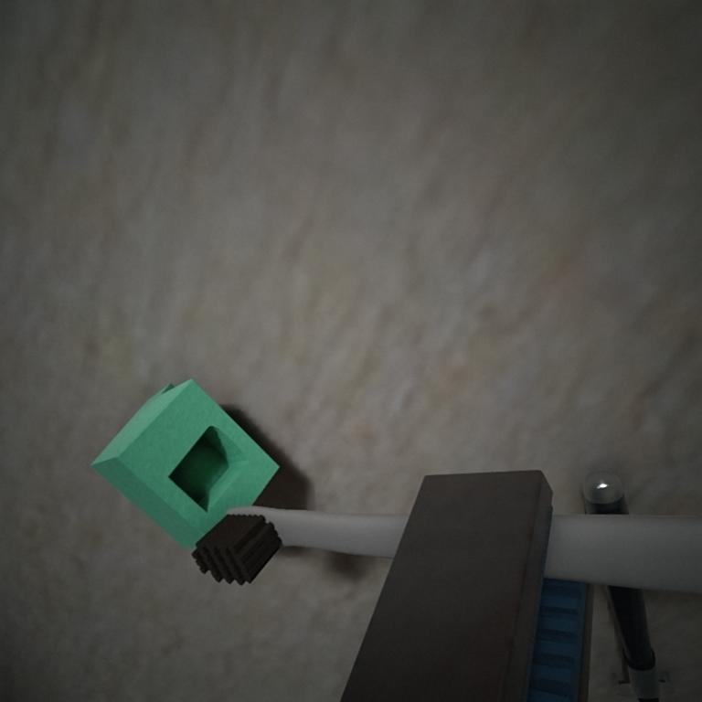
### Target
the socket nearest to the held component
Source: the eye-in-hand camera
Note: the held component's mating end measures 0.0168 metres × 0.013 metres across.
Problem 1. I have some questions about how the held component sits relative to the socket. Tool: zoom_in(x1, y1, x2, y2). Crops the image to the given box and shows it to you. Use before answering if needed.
zoom_in(30, 282, 450, 702)
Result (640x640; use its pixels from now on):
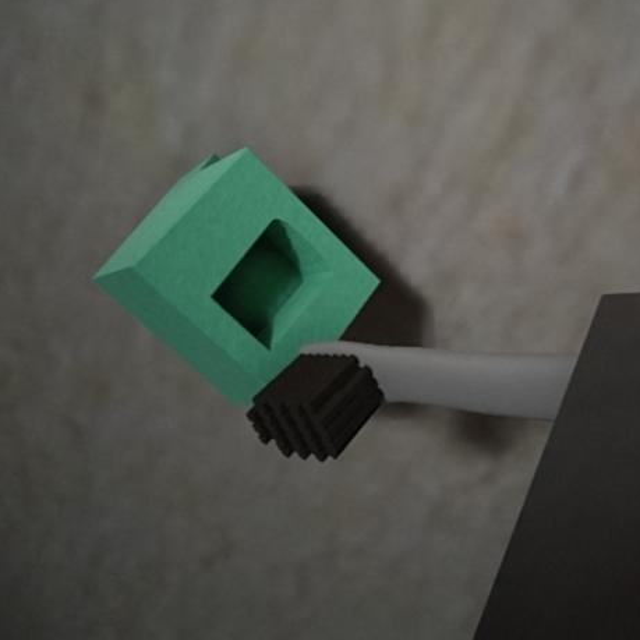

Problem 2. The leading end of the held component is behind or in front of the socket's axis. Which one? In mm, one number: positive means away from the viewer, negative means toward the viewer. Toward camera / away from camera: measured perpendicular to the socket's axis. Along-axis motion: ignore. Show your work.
Leading end at (281, 395), socket at (275, 281)
Gap along the axis ≈ 10.4 mm
Pushed straight in, it lands at (258, 394)
Its miss has a component of 18.2 px toward the viewer
Scale that way ≈ 4.92 px/mm
Offset = 18.2 / 4.92 = 3.7 mm
So: -3.7

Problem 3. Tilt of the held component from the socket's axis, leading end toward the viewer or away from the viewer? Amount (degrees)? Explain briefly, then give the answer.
Leading end at (281, 395)
50 mm back along its center line: (501, 409)
If it were straight, that would be at (438, 403)
The difference has a component of 68.1 px away from the viewer
At about 5.83 px/mm, that's 68.1 / 5.83 = 11.7 mm
Its back end leans asin(11.7 / 50) = 14° that way, so its leading end points toward the viewer
So: 14° toward

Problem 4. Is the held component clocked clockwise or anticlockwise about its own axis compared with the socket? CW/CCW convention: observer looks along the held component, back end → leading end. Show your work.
Across its leading end, its midline runs from (271, 377) to (290, 413)
Matched to the socket, that would run from (268, 381) to (294, 408)
So it's rolled about 14° clockwise
So: Clockwise
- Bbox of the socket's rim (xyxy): [207, 212, 337, 354]
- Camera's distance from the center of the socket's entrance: 17.3 cm
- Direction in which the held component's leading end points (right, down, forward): [-0.78, 0.17, 0.60]
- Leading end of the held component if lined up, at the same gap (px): (298, 277)
